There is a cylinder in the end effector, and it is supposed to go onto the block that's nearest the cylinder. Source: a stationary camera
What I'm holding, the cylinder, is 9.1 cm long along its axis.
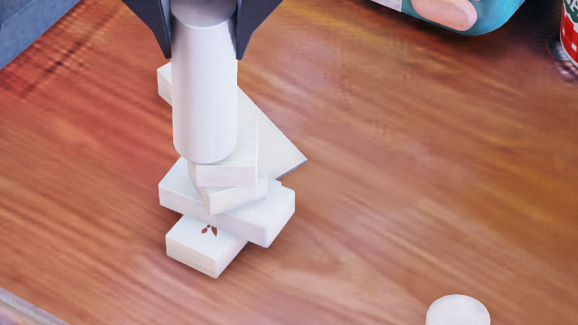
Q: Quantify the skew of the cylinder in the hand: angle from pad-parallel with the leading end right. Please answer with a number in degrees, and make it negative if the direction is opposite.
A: +1
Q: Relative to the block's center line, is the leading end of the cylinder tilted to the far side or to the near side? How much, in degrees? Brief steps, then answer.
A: If it were straight, the cylinder would be seen about 45° from end-on
It's seen about 42° from end-on
Its rear end leans 45 - 42 = 3° to the near side, so its leading end points to the far side
So: 3 degrees to the far side
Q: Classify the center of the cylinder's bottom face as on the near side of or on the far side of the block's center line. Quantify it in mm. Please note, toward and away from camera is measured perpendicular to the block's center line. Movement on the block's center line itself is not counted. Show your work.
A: Leading end at (205, 140), block at (226, 143)
Gap along the axis ≈ 2.9 mm
Pushed straight on, it lands at (205, 144)
Its miss has a component of 0.2 px to the near side
Scale that way ≈ 1.48 px/mm
Offset = 0.2 / 1.48 = 0.1 mm
So: 0.1 mm to the near side
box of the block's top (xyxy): [194, 121, 257, 166]
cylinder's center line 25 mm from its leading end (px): (203, 105)
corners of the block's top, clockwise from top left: (197, 121), (257, 122), (256, 166), (194, 166)
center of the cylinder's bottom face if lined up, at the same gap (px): (226, 139)
